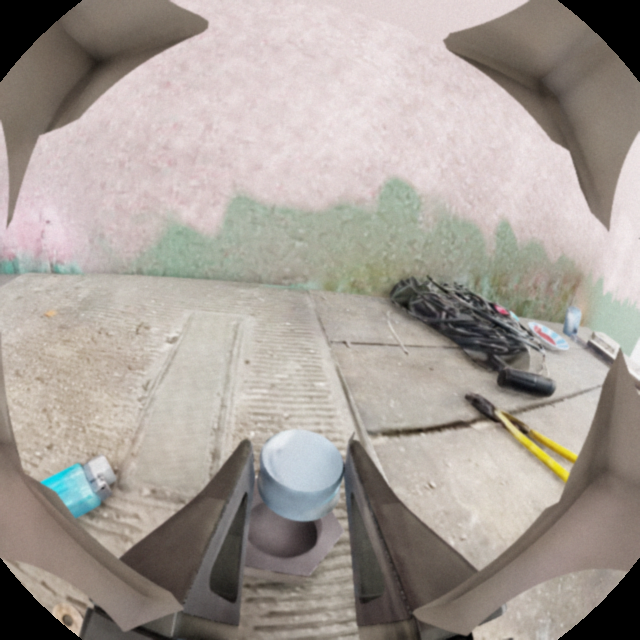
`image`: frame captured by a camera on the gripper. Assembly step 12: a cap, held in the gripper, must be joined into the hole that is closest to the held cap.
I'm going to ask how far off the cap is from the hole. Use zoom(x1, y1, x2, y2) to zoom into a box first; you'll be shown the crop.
zoom(230, 420, 410, 600)
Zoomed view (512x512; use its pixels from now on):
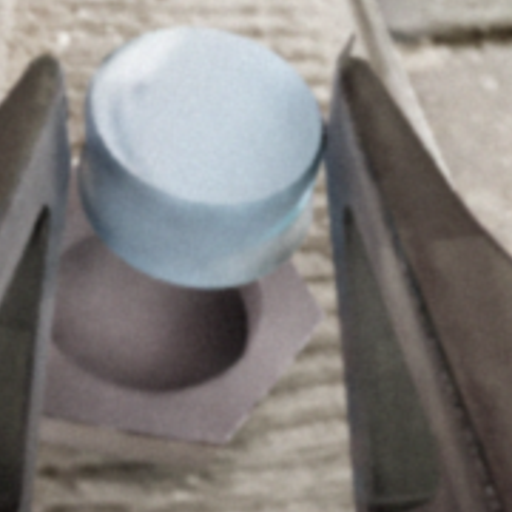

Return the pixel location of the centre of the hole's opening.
[147, 290]

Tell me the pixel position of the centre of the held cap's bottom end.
[195, 187]

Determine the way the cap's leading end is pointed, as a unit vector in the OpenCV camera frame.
[-0.19, 0.90, 0.40]

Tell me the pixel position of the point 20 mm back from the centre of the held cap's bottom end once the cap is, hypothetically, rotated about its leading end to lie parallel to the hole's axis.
[214, 112]

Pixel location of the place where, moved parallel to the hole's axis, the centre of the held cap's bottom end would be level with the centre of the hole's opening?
[181, 242]

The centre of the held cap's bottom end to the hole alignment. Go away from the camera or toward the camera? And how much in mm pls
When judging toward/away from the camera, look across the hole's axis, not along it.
toward, 10.3 mm

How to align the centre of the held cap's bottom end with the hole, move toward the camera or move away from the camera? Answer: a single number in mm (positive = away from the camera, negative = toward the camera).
-10.3

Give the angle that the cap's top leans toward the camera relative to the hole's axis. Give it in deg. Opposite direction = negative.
-1

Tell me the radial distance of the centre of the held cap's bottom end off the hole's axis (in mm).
10.9 mm
